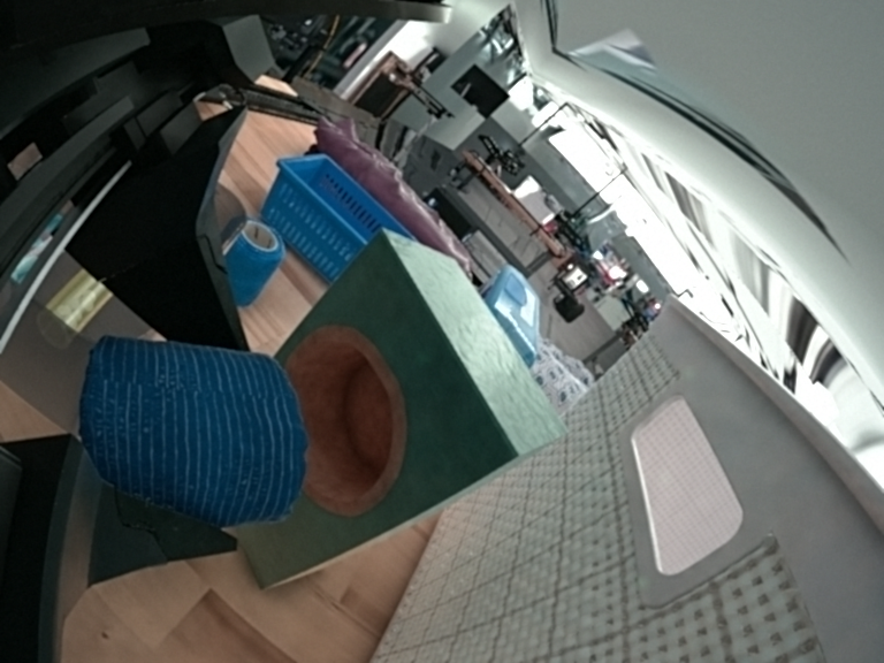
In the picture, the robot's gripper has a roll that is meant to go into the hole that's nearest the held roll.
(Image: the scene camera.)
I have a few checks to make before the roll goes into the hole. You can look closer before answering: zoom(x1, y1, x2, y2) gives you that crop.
zoom(0, 130, 520, 650)
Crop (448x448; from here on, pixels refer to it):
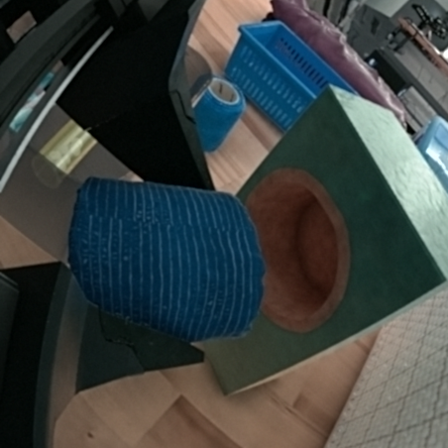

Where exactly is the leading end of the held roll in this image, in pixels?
(237, 267)

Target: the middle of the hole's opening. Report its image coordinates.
(284, 250)

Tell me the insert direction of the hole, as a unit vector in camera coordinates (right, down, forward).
[0.55, 0.09, 0.83]

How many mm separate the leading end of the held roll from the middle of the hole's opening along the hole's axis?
24.1 mm

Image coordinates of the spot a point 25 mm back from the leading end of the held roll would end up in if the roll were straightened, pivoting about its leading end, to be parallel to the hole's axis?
(169, 272)

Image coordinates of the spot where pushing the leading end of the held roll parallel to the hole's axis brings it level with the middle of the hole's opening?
(289, 261)

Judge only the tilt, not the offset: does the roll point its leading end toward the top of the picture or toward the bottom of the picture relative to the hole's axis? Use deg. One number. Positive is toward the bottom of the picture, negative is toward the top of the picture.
5

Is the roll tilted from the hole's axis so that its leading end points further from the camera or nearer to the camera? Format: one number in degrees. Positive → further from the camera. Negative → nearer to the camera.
-11

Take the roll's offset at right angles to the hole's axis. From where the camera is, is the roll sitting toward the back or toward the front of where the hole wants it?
front

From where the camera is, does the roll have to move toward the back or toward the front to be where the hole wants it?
back
